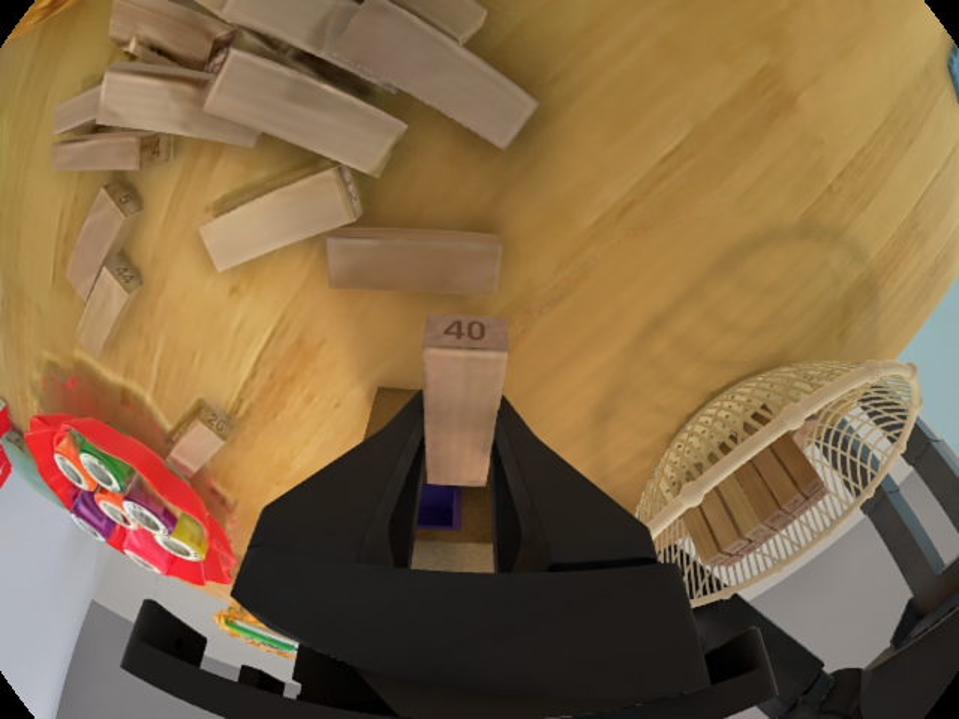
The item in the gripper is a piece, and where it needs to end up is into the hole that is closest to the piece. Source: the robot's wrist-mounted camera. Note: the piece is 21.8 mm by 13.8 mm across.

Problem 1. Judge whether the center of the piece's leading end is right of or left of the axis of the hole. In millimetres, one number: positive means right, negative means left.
12.9
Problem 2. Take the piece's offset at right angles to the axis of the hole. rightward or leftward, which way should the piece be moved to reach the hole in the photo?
leftward
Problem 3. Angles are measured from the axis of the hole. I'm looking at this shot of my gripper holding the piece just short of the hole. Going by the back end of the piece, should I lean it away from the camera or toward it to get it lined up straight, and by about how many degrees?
Away from the camera, 8°
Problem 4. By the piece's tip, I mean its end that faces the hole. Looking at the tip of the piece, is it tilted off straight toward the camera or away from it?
Away
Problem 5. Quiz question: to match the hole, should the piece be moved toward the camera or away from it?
Toward it
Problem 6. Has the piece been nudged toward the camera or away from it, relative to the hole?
Away from it
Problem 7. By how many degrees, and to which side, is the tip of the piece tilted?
2° to the right
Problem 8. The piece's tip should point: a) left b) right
a
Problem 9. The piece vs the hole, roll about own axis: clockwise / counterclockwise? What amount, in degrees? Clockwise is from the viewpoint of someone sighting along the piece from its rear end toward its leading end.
0°
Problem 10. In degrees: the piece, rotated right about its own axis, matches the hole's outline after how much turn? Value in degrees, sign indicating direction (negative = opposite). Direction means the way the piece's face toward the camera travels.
0
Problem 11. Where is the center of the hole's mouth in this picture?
(420, 504)
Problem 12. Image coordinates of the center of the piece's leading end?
(456, 470)
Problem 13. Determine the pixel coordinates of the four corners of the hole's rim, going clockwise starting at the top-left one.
(388, 482), (455, 488), (454, 527), (382, 521)
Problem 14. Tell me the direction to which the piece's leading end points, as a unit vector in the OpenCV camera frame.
[-0.08, 0.75, 0.66]
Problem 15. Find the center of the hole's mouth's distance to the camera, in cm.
14.8 cm
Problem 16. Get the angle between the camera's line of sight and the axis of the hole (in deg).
35°
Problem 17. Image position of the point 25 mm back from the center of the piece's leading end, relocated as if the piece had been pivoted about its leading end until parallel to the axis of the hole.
(462, 423)
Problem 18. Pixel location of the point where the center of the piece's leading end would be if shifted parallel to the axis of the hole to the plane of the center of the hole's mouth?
(455, 481)
